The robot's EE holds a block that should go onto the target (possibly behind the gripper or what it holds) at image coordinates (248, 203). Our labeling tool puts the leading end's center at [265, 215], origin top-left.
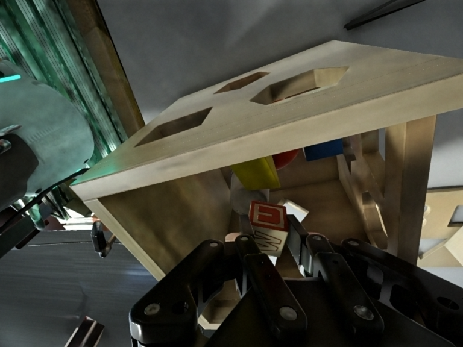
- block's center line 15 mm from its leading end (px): [265, 227]
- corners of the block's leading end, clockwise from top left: [251, 199], [286, 205], [278, 230], [246, 224]
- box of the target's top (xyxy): [229, 187, 268, 217]
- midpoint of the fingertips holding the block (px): [265, 225]
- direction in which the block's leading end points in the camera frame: [0.15, -0.50, 0.85]
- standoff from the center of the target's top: 15.6 mm
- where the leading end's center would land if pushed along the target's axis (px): [265, 203]
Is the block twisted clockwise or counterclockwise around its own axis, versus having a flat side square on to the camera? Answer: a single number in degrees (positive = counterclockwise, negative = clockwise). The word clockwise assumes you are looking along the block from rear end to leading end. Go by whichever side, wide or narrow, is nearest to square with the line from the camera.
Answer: -10
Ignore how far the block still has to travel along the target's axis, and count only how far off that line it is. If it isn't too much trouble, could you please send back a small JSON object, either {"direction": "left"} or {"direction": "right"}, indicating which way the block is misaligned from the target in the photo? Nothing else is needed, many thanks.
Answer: {"direction": "right"}
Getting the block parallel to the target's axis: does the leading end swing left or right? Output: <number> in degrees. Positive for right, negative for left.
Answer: -1
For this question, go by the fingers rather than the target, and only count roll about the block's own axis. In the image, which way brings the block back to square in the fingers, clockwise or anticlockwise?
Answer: anticlockwise
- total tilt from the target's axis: 4°
